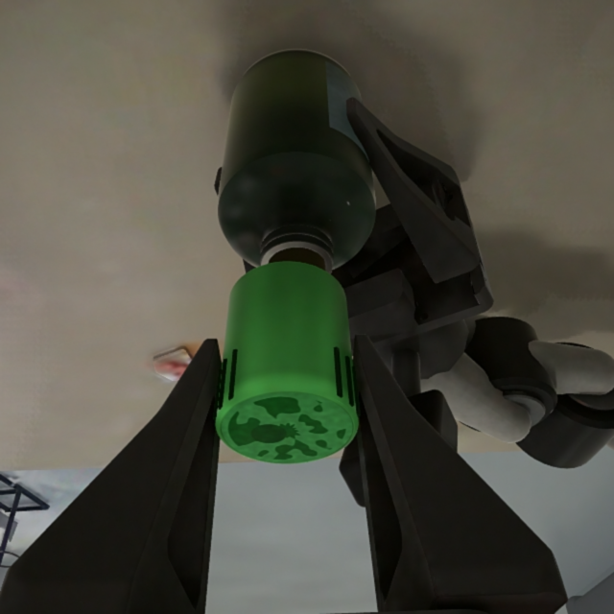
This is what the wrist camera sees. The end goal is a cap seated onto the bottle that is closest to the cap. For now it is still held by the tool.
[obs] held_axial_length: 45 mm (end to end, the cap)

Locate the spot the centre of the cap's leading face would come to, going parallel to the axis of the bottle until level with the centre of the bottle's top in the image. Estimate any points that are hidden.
x=288, y=251

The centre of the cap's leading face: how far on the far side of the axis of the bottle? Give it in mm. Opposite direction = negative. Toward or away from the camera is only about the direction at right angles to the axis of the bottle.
-9

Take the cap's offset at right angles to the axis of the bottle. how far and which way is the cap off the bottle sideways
3 mm left

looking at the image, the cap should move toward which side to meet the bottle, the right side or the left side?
the right side

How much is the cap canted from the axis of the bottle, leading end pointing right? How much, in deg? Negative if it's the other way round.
0

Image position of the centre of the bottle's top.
x=296, y=269

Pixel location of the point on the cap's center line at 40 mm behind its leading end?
x=287, y=413

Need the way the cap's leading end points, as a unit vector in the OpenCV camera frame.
[-0.02, -0.72, 0.70]

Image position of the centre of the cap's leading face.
x=287, y=304

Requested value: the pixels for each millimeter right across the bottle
2.8

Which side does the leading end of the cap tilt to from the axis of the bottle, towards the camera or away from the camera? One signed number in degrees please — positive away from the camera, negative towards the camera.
5

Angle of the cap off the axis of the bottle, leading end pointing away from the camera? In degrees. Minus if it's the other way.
5
